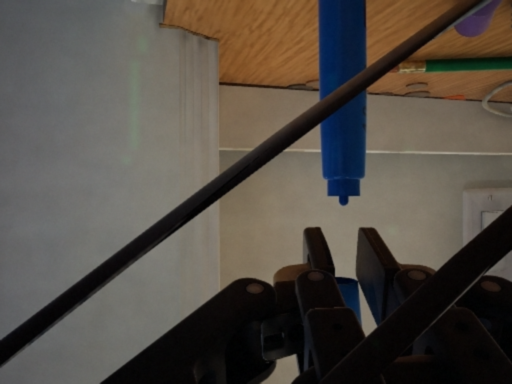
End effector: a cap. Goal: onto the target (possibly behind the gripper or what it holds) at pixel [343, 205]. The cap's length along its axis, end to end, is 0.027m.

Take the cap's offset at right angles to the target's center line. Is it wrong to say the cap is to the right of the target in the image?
Yes
